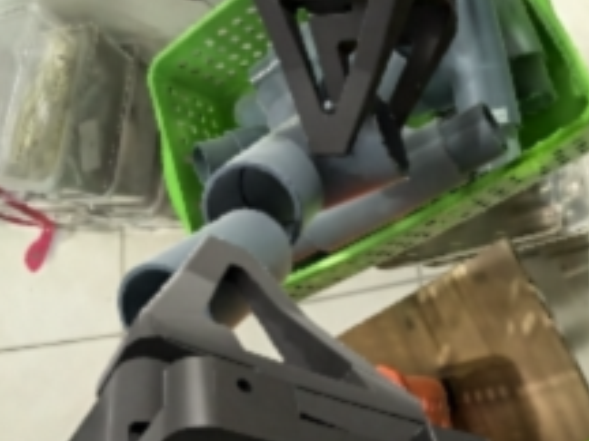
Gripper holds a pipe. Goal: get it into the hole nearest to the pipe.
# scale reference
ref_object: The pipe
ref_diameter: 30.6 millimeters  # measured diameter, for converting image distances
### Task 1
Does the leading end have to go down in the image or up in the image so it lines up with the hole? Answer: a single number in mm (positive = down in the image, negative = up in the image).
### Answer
-9.6

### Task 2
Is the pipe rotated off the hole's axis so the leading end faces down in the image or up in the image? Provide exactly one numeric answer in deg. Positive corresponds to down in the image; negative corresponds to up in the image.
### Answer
3

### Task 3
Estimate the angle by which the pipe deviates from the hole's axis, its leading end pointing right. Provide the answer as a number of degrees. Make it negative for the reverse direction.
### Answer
5

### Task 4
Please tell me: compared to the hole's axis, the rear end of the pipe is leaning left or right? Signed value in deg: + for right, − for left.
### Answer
-5

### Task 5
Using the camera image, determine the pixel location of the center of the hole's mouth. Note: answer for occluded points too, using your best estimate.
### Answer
(250, 212)

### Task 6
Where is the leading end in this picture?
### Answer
(250, 252)

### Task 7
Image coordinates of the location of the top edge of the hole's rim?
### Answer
(251, 167)

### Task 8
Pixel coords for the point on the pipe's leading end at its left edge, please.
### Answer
(210, 245)

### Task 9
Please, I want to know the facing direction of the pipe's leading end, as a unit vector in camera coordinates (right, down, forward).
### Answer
[0.44, -0.23, 0.87]

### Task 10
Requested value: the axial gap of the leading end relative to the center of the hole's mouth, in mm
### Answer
12.8 mm

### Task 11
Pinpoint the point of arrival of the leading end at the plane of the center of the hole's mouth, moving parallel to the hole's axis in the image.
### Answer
(262, 239)
